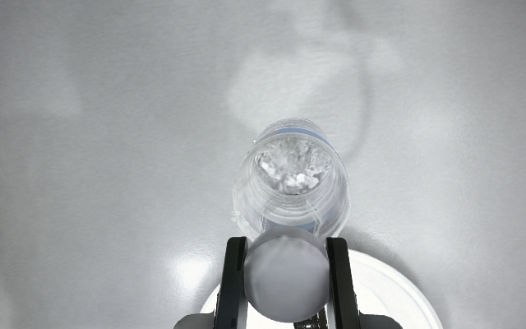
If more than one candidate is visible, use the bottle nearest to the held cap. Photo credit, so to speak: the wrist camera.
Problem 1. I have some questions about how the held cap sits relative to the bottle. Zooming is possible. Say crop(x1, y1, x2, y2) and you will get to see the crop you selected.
crop(230, 179, 380, 329)
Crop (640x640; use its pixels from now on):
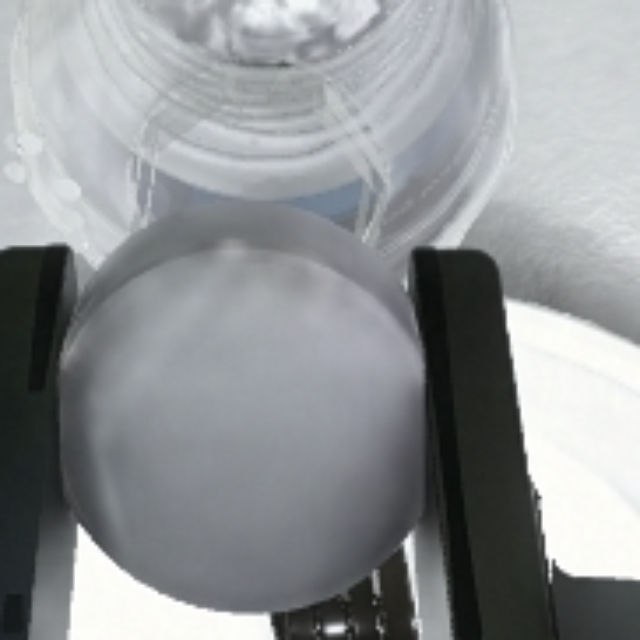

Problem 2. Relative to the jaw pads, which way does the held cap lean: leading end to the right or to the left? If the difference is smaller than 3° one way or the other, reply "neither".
neither

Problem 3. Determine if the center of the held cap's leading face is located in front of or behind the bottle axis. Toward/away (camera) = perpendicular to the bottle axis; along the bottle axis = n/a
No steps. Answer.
behind

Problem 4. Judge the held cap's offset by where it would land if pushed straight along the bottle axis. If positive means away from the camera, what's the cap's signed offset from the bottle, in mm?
+6.8 mm

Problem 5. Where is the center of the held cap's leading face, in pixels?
(245,370)

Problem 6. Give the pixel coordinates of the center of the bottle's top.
(255,214)

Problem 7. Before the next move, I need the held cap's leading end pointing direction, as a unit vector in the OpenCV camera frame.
[0.07, -0.16, 0.98]

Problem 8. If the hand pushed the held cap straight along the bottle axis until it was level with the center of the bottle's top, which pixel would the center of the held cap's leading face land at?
(249,284)
